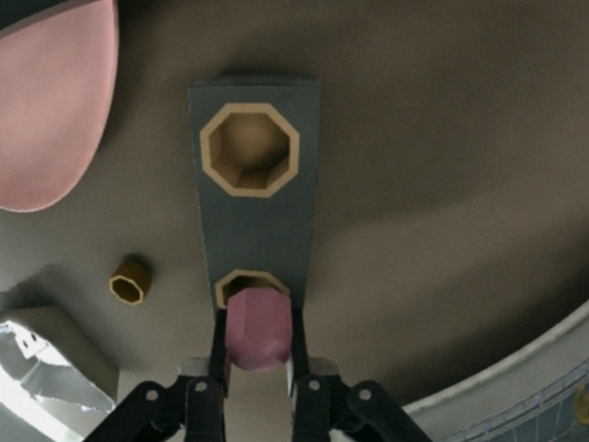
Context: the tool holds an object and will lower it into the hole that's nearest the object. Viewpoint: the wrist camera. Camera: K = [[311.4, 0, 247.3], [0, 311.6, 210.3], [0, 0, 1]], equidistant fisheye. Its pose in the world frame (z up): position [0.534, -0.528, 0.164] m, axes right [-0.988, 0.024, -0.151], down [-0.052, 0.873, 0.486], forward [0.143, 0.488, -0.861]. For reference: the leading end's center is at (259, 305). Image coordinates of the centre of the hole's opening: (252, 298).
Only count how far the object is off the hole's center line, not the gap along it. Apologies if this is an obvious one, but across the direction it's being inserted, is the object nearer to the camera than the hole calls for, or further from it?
nearer
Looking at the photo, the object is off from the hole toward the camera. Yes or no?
Yes
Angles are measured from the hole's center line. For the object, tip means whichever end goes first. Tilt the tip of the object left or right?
Right
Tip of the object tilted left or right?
Left
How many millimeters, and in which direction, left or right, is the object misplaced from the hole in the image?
3.9 mm, right
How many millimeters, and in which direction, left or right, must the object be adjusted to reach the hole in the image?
3.9 mm, left
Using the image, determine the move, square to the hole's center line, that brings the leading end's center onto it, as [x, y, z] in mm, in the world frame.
[4.2, 2.0, 0.0]
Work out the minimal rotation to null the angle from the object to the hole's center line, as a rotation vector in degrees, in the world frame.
[10, 7, 0]
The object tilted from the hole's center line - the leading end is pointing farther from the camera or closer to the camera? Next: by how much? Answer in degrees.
9° closer
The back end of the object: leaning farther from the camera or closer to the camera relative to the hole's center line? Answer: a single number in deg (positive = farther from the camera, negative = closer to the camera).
9
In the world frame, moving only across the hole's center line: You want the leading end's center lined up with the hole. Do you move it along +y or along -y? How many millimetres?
2.0 mm +y
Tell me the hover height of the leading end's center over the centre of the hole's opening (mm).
5.9
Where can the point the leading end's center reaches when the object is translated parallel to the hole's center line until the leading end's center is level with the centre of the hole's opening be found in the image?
(260, 296)
